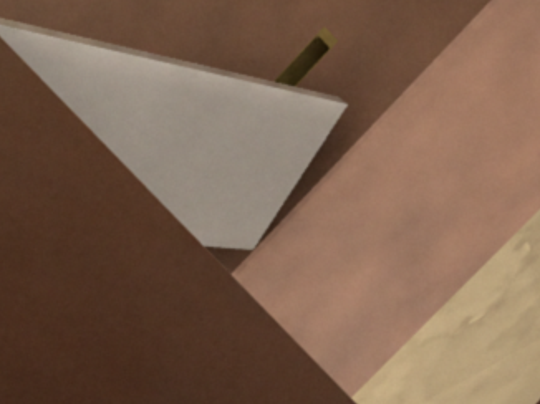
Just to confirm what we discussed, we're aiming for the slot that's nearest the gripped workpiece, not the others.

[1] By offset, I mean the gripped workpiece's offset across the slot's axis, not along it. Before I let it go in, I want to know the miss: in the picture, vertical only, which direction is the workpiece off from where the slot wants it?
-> Down

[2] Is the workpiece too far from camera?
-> No

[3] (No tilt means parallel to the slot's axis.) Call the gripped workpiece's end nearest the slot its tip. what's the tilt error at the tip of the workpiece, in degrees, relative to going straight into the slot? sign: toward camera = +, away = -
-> -3°

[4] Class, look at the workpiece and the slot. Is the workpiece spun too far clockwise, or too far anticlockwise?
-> anticlockwise

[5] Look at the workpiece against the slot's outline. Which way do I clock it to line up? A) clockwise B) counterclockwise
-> A

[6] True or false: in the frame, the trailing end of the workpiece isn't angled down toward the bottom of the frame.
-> False

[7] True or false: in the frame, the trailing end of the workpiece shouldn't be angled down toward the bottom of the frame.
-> True

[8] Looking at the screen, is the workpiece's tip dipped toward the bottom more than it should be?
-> No
